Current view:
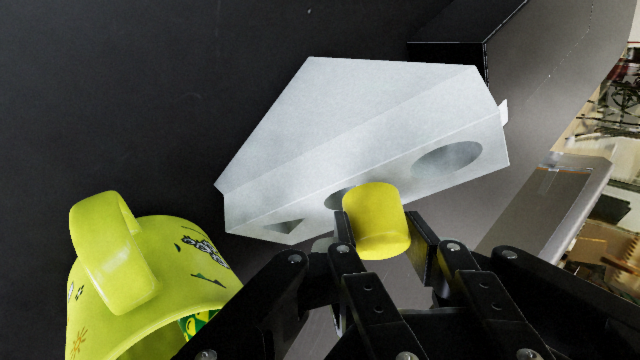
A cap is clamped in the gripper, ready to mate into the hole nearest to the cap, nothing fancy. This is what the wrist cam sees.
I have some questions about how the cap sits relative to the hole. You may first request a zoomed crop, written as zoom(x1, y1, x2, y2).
zoom(280, 100, 460, 280)
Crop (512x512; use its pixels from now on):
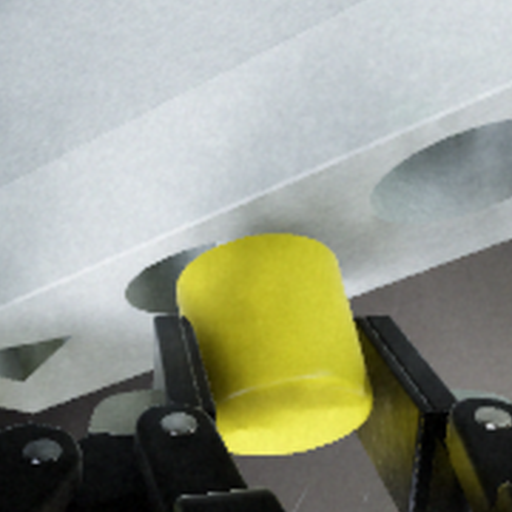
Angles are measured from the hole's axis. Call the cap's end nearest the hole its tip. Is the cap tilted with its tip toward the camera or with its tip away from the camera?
It's tilted 11.4° with its tip away from the camera.
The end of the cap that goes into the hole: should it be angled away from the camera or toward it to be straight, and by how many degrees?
Toward the camera, 11.4°
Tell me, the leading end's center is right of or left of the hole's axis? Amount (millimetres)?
8.5 mm right
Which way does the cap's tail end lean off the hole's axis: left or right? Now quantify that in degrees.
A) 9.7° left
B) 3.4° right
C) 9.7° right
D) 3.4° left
D
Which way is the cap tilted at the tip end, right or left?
Right
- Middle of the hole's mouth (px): (211, 279)
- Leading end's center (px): (256, 280)
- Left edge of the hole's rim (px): (126, 300)
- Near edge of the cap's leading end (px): (247, 235)
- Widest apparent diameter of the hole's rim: 178 px
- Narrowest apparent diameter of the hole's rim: 65 px
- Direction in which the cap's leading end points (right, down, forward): [-0.07, -0.80, 0.60]
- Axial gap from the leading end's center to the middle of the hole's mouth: 4.0 mm
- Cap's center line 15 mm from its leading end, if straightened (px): (276, 354)
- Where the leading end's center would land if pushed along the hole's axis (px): (251, 262)
